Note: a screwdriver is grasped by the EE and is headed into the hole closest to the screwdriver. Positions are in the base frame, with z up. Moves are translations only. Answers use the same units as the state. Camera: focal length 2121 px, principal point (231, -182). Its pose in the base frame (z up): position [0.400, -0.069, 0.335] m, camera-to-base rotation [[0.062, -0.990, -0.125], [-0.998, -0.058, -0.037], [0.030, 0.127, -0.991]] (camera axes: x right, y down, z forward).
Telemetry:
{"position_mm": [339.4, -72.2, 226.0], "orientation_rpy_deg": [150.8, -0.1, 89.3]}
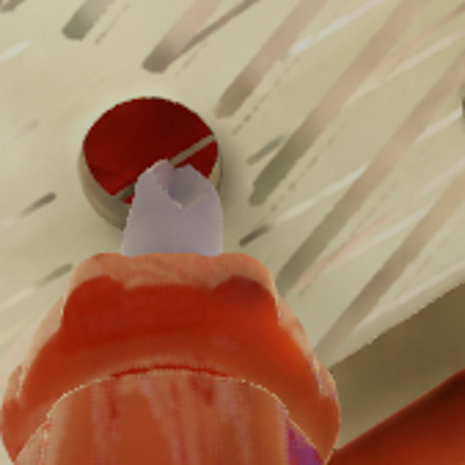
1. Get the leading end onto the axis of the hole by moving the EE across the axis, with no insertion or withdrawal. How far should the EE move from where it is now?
[1.4, 2.4, 0.0]
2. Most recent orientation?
[150.8, -0.1, 89.3]
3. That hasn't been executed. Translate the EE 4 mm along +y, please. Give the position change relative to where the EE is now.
[0.0, 4.0, 0.0]
